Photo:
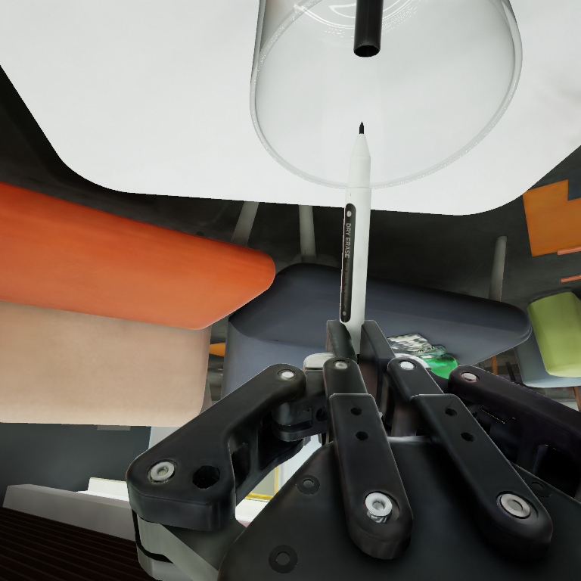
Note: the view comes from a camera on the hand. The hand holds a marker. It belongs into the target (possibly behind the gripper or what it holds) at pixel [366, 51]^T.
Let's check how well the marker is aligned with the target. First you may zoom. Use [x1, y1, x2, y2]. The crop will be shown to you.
[260, 0, 490, 230]
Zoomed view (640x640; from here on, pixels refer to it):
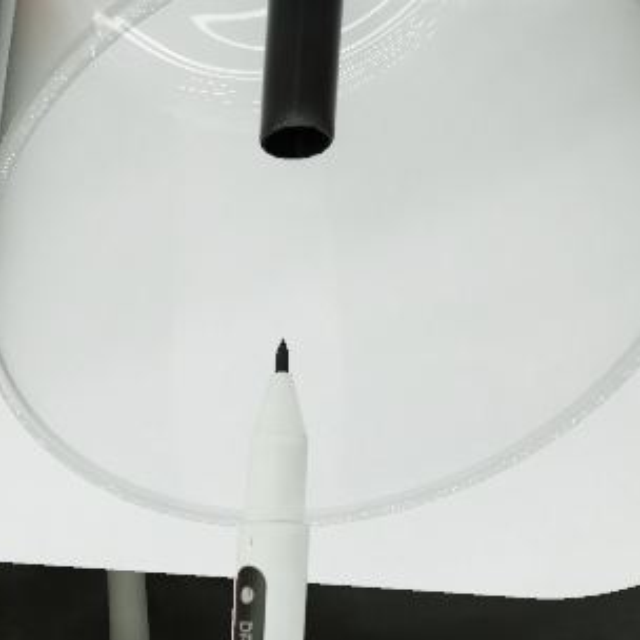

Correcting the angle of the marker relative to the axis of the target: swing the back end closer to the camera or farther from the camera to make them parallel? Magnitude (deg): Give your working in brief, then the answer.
If it were straight, the marker would be seen about 73° from end-on
It's seen about 77° from end-on
Its back end leans 77 - 73 = 4° farther from the camera, so its leading end points closer to the camera
Final answer: closer, 4°

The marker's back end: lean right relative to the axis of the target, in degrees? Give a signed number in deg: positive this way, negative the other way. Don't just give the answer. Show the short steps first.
Leading end at (283, 336)
30 mm back along its center line: (272, 554)
If it were straight, that would be at (271, 553)
The difference has a component of 1.2 px right
At about 6.94 px/mm, that's 1.2 / 6.94 = 0.2 mm
Its back end leans asin(0.2 / 30) = 0° that way
Final answer: 0

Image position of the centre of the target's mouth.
(296, 142)

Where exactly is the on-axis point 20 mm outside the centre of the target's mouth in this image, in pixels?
(287, 295)

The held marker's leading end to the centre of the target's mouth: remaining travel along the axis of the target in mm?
25.4 mm

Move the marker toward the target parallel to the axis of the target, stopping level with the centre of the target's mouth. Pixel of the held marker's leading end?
(294, 143)
